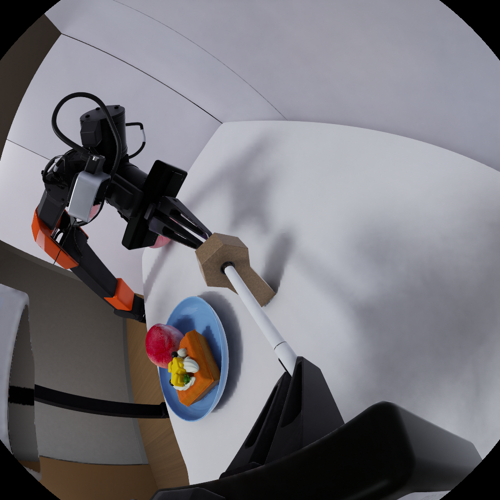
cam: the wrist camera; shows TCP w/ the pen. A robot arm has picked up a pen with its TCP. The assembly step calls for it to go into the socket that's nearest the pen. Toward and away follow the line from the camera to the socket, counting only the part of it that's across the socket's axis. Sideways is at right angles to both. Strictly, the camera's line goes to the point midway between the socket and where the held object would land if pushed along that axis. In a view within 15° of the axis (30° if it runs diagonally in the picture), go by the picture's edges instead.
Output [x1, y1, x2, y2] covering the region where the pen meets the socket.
[160, 210, 260, 310]
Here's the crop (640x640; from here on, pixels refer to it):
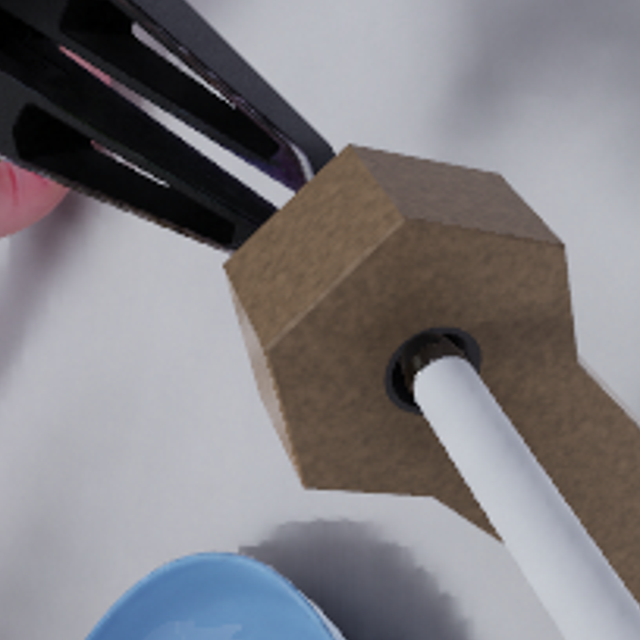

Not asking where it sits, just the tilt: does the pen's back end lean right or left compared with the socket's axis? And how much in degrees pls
Left, 1 degree

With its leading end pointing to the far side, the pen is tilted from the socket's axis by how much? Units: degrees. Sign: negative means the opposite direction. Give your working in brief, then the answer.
If it were straight, the pen would be seen about 39° from end-on
It's seen about 40° from end-on
Its back end leans 40 - 39 = 1° to the far side, so its leading end points to the near side
=> -1

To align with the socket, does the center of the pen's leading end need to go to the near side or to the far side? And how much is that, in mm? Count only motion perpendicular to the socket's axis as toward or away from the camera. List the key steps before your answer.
Leading end at [420, 346], socket at [433, 371]
Gap along the axis ≈ 3.4 mm
Pushed straight in, it lands at [411, 333]
Its miss has a component of 43.0 px to the near side
Scale that way ≈ 5.54 px/mm
Offset = 43.0 / 5.54 = 7.8 mm
=> Far side, 7.8 mm
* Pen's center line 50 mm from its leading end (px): [580, 590]
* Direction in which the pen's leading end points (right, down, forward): [-0.43, -0.49, 0.75]
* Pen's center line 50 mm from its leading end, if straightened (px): [581, 583]
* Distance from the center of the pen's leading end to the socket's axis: 7.8 mm
